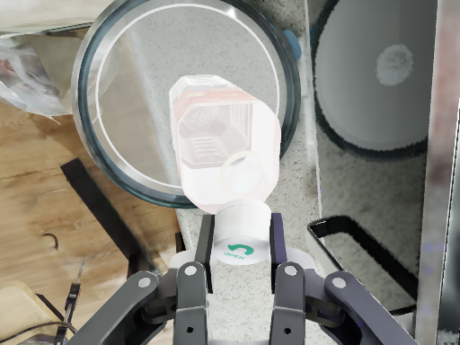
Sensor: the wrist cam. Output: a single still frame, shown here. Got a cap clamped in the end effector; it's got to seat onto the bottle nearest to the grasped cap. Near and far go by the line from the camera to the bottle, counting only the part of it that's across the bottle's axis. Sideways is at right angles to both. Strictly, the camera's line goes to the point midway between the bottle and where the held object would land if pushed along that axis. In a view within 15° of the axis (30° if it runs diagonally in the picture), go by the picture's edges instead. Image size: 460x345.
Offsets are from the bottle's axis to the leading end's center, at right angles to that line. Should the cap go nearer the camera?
Yes
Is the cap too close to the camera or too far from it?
Too far
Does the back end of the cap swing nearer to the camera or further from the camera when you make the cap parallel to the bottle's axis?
Nearer
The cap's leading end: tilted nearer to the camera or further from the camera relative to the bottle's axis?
Nearer
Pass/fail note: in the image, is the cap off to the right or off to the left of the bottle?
Off to the left
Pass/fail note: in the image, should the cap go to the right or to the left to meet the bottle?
To the right
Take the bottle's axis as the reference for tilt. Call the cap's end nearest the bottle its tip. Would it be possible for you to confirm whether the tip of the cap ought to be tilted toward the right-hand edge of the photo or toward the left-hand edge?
It ought to be tilted toward the left-hand edge.
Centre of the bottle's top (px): (250, 188)
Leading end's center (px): (243, 214)
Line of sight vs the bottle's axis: 28°
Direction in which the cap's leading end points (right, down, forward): [0.03, -0.73, 0.68]
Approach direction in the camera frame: [-0.19, -0.35, 0.92]
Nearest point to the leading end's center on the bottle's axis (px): (258, 200)
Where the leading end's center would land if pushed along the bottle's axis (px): (236, 201)
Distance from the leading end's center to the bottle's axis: 11 mm
